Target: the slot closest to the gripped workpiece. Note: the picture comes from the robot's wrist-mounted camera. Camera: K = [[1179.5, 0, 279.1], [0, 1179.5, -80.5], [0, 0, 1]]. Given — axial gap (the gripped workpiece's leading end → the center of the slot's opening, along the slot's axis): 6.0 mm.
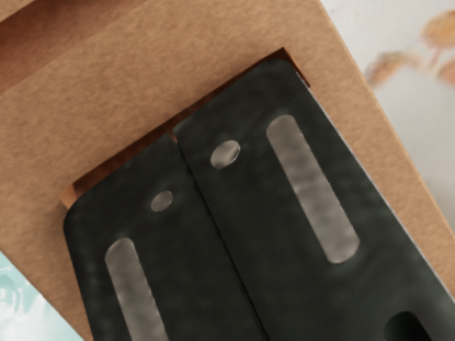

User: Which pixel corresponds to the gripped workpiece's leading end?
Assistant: (185, 149)

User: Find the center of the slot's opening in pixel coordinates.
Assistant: (186, 138)

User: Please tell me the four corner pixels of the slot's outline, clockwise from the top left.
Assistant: (55, 193), (284, 43), (311, 86), (88, 232)

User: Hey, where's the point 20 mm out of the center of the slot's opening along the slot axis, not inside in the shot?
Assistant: (212, 191)

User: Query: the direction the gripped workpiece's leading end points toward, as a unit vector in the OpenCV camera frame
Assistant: [-0.33, -0.39, 0.86]

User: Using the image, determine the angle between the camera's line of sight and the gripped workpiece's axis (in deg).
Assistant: 37.4

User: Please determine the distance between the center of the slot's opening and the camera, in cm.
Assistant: 27.7 cm

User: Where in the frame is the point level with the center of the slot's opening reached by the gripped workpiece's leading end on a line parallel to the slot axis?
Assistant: (178, 133)

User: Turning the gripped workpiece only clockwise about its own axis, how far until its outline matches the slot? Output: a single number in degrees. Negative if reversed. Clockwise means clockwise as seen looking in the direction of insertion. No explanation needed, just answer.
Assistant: 4.0

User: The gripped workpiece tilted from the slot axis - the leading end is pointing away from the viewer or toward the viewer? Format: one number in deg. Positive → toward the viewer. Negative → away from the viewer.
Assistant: -2.2

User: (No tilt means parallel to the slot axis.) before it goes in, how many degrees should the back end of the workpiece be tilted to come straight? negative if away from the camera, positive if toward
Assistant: -2.2°

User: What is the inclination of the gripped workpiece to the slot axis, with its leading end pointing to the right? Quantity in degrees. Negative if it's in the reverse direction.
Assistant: 0.4

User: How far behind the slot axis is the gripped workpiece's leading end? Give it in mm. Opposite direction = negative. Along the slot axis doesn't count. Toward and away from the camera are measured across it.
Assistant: -2.4
